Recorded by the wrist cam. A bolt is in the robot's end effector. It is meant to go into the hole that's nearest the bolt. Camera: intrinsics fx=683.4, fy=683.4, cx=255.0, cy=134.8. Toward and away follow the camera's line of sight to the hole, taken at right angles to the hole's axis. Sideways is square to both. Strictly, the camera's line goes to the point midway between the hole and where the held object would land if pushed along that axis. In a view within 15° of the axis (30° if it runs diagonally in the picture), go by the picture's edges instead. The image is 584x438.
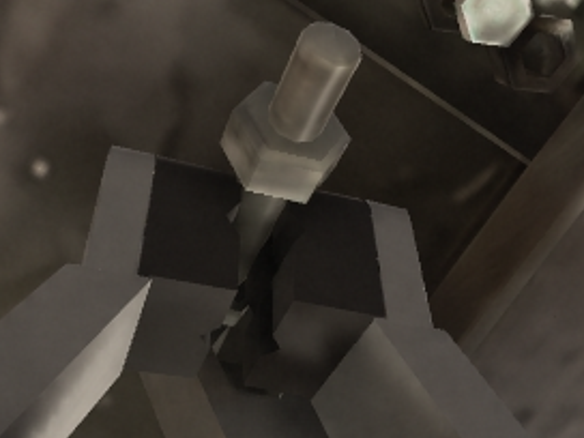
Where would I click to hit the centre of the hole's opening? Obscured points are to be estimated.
(258, 354)
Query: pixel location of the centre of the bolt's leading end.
(212, 287)
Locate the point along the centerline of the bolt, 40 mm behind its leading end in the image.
(316, 76)
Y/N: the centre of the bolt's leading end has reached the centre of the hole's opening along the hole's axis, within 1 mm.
no
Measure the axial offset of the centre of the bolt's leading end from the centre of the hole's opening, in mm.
7.1 mm
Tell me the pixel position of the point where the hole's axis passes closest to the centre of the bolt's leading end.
(273, 328)
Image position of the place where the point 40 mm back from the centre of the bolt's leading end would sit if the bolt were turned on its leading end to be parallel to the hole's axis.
(314, 60)
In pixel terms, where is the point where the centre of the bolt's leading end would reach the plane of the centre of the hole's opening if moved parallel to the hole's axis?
(200, 314)
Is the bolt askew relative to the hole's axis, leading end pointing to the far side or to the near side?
far side
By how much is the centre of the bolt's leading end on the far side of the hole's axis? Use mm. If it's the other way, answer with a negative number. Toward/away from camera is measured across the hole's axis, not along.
+1.1
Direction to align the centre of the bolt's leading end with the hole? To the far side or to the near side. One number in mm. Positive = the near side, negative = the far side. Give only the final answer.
+1.1
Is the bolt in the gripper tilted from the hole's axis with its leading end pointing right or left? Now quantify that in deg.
left, 1.4°
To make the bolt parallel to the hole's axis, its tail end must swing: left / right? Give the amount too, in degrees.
left, 1.4°
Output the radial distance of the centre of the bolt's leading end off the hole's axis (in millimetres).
9.8 mm
